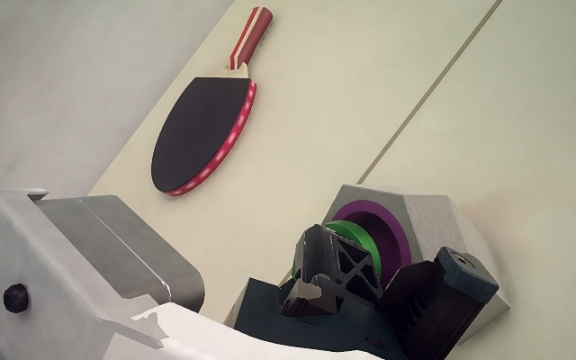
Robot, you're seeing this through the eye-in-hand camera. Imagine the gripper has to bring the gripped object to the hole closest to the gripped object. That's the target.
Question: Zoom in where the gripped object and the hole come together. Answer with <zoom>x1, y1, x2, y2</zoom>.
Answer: <zoom>260, 150, 450, 340</zoom>
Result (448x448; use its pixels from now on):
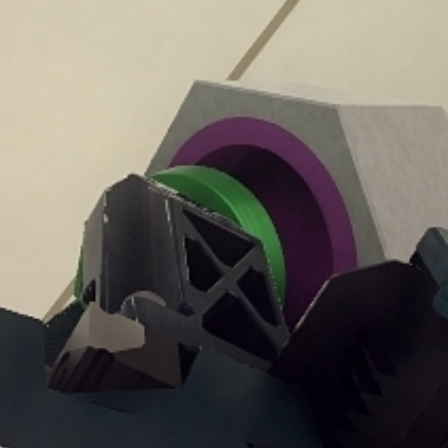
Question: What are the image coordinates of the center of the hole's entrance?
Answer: (243, 255)
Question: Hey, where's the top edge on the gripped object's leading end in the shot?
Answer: (178, 166)
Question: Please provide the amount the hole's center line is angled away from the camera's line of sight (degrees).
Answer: 44
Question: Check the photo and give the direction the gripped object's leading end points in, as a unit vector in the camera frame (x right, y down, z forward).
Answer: [0.67, 0.12, 0.74]
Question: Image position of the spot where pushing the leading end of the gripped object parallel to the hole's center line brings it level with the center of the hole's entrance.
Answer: (226, 269)
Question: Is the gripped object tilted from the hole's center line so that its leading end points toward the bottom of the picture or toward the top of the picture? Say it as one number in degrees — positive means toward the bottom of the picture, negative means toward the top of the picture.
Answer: 3
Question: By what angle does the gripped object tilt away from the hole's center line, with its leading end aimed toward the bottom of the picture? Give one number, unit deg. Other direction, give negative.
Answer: 3
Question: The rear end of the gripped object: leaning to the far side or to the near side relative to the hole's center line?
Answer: near side
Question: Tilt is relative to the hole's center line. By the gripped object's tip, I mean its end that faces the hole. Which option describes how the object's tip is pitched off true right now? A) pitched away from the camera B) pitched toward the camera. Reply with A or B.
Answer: A
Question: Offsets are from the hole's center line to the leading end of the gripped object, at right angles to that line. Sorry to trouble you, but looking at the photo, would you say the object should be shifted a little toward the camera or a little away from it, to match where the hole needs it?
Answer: toward
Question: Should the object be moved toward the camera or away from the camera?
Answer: toward the camera
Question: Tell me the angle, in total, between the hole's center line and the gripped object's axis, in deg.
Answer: 12
